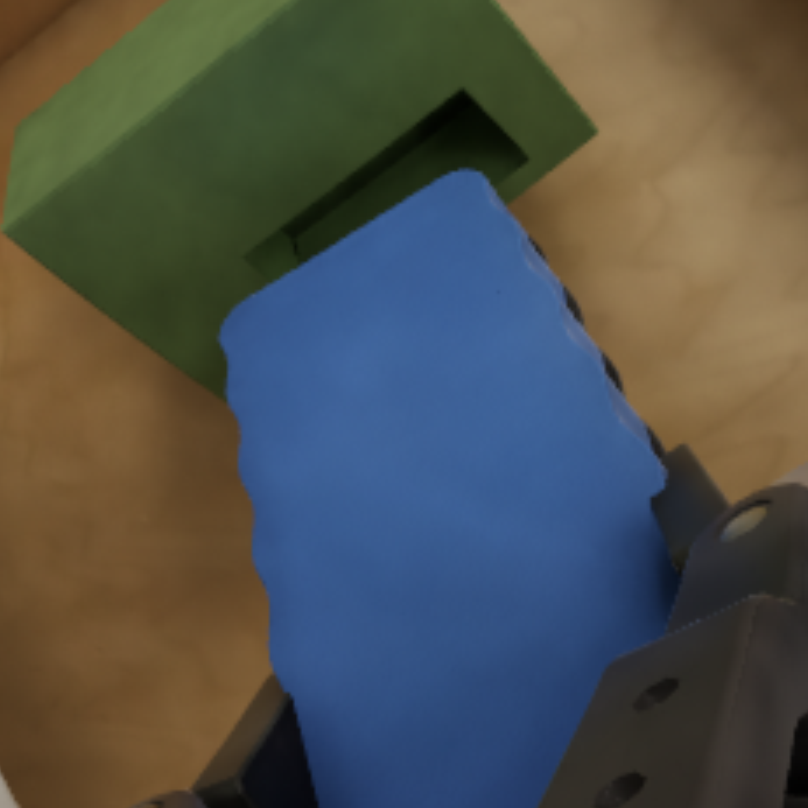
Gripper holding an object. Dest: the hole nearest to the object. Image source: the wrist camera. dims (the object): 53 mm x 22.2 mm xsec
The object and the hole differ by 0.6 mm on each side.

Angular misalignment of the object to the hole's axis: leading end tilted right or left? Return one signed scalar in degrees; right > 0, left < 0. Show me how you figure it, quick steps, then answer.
Leading end at (376, 276)
50 mm back along its center line: (454, 491)
If it were straight, that would be at (462, 494)
The difference has a component of 6.2 px left
At about 7.47 px/mm, that's 6.2 / 7.47 = 0.8 mm
Its back end leans asin(0.8 / 50) = 1° that way, so its leading end points right
Answer: 1

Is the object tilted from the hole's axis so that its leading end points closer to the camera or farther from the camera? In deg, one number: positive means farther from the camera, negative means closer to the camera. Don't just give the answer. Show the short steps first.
If it were straight, the object would be seen about 41° from end-on
It's seen about 40° from end-on
Its back end leans 41 - 40 = 1° closer to the camera, so its leading end points farther from the camera
Answer: 1

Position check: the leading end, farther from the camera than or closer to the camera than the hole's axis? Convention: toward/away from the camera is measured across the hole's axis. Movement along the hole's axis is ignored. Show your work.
Leading end at (376, 276), hole at (387, 209)
Gap along the axis ≈ 22.3 mm
Pushed straight in, it lands at (349, 204)
Its miss has a component of 19.0 px closer to the camera
Scale that way ≈ 4.14 px/mm
Offset = 19.0 / 4.14 = 4.6 mm
Answer: Closer

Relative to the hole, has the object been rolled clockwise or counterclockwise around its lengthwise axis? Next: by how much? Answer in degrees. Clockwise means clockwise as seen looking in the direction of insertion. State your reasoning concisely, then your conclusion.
Across its leading end, its midline runs from (264, 342) to (492, 203)
Matched to the hole, that would run from (272, 349) to (485, 195)
So it's rolled about 6° clockwise
Answer: Clockwise, 6°

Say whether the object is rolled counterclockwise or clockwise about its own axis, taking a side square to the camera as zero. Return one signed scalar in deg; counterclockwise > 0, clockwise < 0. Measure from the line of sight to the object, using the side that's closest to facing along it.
17

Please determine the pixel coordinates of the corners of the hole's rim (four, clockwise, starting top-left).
(240, 257), (465, 84), (530, 159), (316, 320)

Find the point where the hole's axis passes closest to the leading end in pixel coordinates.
(418, 280)
